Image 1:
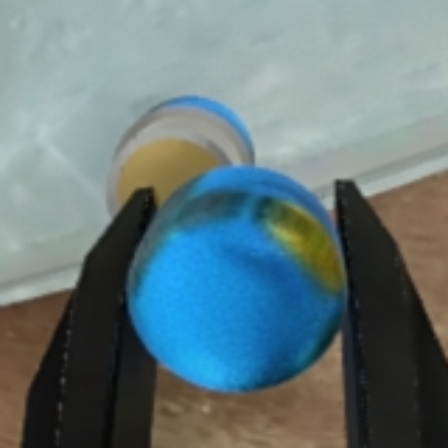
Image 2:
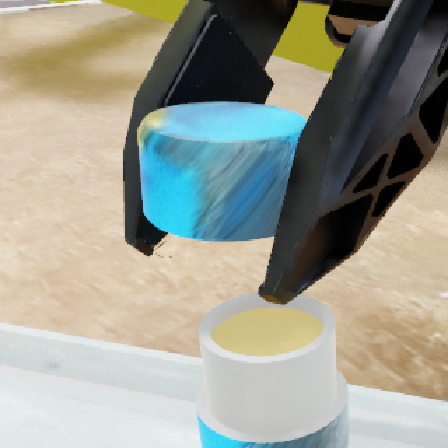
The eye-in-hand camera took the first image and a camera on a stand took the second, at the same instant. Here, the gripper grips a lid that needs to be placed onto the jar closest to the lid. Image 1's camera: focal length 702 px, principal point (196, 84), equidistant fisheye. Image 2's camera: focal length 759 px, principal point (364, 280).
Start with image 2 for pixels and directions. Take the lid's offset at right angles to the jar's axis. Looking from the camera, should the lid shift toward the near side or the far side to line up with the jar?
Near side

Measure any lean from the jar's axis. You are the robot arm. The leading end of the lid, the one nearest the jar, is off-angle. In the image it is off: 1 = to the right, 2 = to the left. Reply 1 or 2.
2

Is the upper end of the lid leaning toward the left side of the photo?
No

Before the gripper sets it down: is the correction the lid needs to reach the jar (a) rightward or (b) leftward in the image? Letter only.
a
